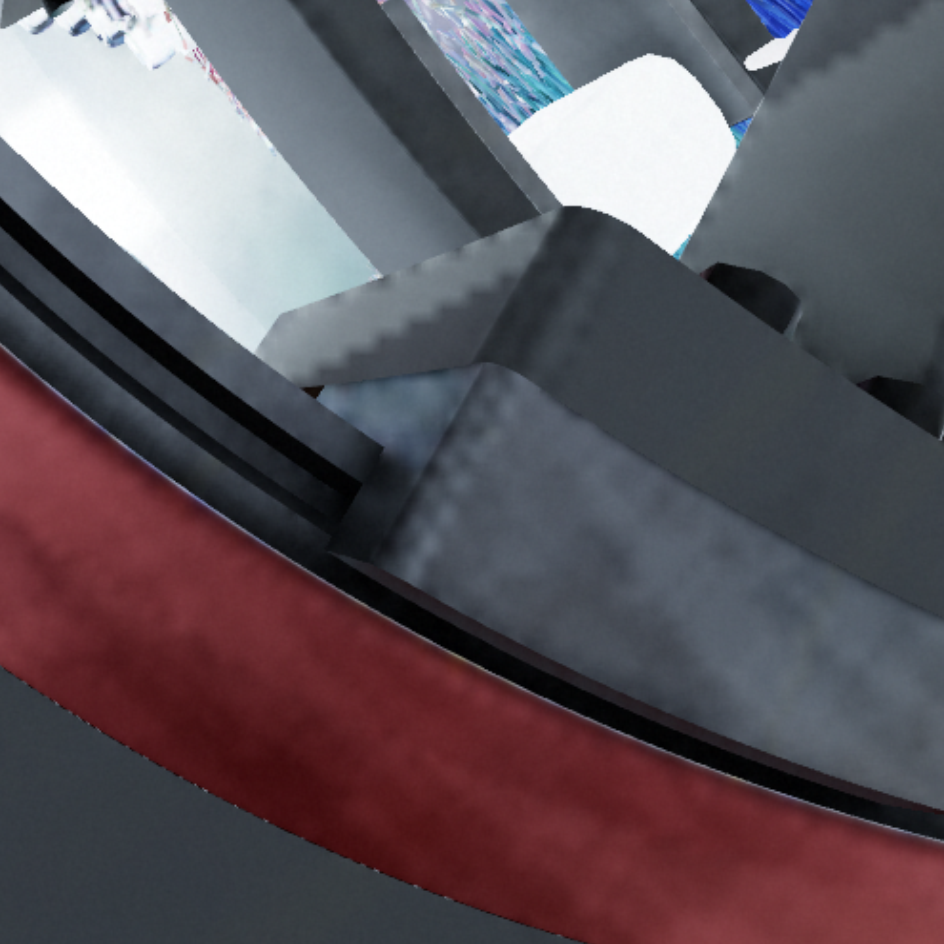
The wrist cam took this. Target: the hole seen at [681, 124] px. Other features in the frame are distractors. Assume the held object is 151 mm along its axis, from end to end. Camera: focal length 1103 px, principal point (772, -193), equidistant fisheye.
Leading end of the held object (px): (750, 64)
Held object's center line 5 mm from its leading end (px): (778, 49)
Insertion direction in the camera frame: [-0.63, 0.47, 0.62]
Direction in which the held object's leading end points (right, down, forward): [-0.62, 0.47, 0.63]
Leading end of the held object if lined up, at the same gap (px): (748, 93)
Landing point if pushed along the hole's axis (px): (683, 96)

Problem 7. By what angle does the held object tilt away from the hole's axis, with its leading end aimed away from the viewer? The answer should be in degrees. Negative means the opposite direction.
1

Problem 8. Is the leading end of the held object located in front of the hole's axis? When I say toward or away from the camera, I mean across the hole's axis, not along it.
No

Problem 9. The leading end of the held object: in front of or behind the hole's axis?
Behind

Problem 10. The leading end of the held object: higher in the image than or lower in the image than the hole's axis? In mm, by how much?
Higher, 2.9 mm

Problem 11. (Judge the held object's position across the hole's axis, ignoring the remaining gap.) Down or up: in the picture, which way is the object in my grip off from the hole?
up
